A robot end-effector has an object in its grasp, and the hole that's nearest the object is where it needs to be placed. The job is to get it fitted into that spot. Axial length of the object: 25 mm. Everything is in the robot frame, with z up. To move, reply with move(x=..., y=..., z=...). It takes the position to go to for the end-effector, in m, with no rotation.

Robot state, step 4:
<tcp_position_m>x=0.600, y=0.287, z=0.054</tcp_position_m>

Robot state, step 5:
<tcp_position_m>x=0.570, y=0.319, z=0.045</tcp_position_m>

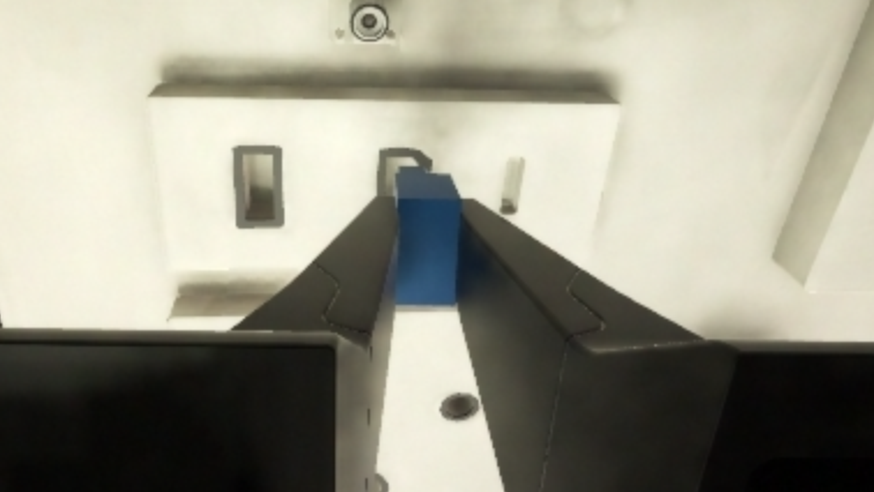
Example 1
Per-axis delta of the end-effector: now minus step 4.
x=-0.030, y=0.032, z=-0.009
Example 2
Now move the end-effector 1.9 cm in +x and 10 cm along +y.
move(x=0.589, y=0.419, z=0.045)
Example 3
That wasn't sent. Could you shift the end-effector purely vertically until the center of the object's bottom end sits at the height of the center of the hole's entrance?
move(x=0.570, y=0.319, z=0.028)
